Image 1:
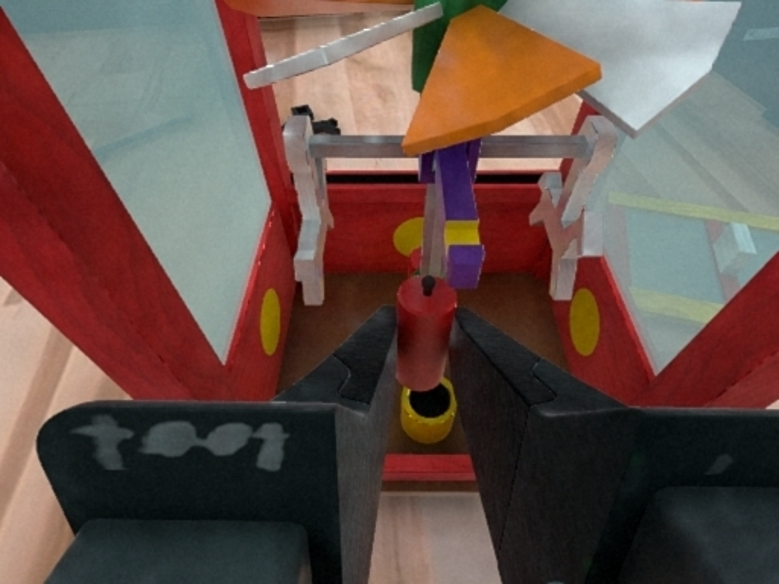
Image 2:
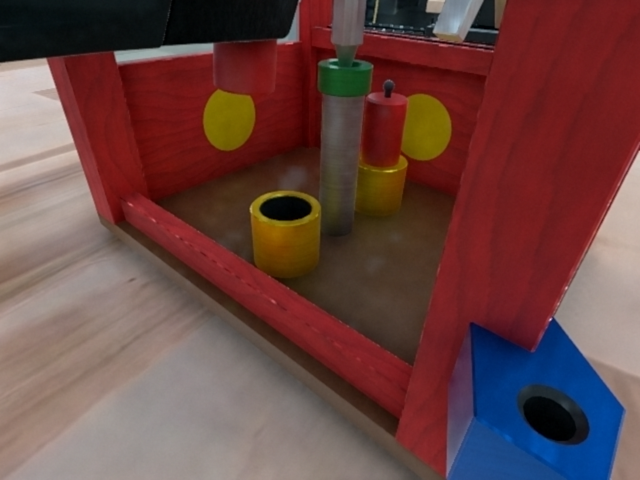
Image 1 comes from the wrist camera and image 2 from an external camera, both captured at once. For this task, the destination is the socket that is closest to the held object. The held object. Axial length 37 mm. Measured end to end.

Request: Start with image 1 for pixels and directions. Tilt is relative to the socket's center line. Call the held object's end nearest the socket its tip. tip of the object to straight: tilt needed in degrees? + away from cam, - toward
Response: +6°
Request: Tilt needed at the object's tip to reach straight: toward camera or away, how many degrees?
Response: Away, 6°
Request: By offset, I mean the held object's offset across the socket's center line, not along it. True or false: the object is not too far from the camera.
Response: True
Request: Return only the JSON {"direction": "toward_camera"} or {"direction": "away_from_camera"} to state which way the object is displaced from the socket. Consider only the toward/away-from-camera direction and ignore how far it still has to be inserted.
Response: {"direction": "toward_camera"}
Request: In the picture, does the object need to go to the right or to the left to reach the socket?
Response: It needs to go to the right.
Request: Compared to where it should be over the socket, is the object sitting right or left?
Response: left
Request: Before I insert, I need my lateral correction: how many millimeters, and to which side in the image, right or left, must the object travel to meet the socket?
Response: 4 mm, right
